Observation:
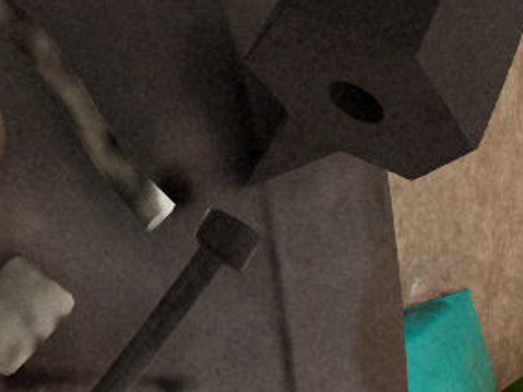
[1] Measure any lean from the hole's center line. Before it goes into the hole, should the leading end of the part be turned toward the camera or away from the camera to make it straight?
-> away

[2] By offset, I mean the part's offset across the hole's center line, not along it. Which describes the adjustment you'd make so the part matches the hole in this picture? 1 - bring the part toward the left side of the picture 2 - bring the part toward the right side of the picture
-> 2

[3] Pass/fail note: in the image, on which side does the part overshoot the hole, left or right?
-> Left

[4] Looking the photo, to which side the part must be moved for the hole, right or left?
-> Right

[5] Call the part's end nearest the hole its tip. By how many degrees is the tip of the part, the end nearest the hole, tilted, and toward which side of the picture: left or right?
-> 4° to the right

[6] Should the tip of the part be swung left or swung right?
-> It should be swung left.
